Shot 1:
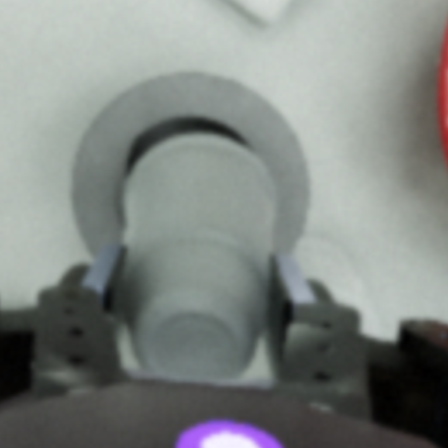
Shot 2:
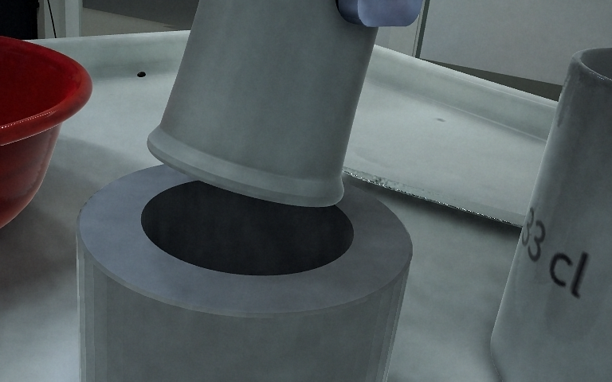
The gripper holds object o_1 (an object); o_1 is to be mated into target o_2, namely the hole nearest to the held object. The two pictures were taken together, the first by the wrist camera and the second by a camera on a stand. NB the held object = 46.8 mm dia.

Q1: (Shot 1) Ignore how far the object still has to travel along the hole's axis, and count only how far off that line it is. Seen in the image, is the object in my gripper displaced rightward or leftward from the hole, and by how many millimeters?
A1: Rightward, 3.4 mm
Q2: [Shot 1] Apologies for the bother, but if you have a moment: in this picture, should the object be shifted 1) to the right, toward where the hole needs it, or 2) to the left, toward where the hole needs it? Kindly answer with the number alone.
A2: 2
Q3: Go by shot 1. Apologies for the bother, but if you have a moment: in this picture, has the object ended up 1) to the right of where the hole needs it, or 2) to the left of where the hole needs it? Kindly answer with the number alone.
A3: 1
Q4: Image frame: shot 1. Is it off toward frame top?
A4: No
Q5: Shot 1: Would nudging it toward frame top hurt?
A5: No
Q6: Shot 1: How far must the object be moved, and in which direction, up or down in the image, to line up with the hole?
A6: 0.9 mm up
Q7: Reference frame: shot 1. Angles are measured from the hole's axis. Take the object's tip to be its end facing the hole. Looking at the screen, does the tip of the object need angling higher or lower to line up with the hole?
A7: Lower
